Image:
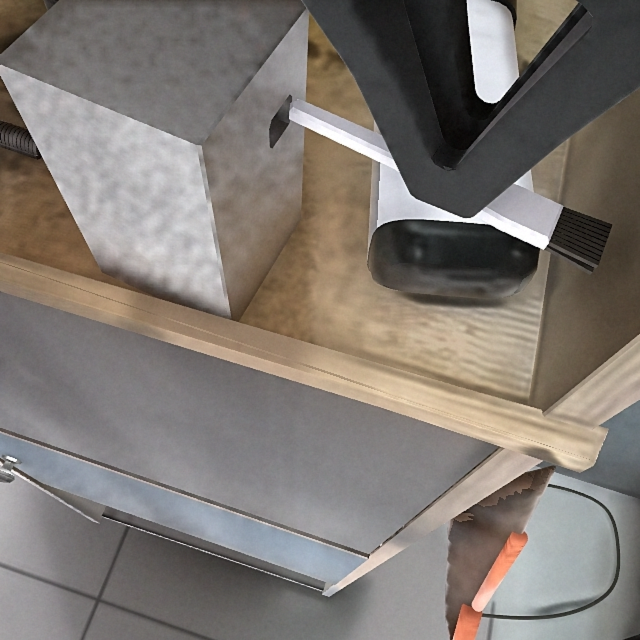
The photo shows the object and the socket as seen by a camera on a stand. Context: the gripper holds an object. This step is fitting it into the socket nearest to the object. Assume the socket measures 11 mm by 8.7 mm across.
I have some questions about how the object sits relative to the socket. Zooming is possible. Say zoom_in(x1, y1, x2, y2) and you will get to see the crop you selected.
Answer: zoom_in(200, 0, 400, 200)
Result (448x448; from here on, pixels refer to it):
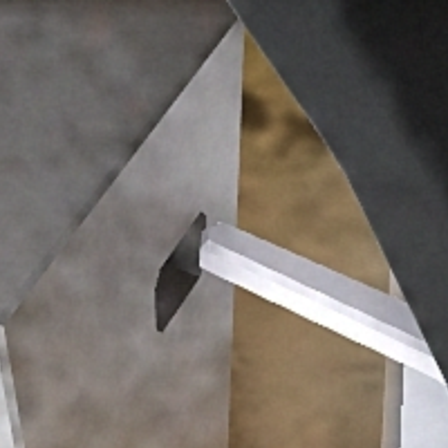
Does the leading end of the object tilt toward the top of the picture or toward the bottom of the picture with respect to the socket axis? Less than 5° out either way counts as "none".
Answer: none
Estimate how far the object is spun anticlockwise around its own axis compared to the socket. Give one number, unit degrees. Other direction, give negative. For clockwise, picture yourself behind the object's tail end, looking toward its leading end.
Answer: -3
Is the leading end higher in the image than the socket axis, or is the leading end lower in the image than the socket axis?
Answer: Higher
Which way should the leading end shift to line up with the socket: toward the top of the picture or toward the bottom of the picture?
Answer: Down
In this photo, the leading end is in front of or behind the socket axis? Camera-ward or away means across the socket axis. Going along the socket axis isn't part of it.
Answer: Behind
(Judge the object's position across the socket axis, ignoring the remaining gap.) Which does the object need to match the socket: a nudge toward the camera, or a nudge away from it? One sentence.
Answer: It needs a nudge toward the camera.
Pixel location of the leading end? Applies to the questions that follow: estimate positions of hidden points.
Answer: x=201, y=240
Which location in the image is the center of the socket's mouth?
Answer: x=181, y=272
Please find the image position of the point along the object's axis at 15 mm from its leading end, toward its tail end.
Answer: x=335, y=300
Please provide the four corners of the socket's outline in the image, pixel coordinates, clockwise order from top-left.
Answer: x=206, y=203, x=205, y=269, x=156, y=341, x=154, y=276
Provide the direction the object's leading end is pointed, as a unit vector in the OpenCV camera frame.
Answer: [-0.88, -0.45, 0.14]
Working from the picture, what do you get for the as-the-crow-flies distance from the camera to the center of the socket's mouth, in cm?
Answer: 14.1 cm
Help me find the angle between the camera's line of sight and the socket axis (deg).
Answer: 71
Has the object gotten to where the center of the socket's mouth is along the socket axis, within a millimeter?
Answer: Yes
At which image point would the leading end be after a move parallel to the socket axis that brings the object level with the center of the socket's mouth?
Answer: x=201, y=240
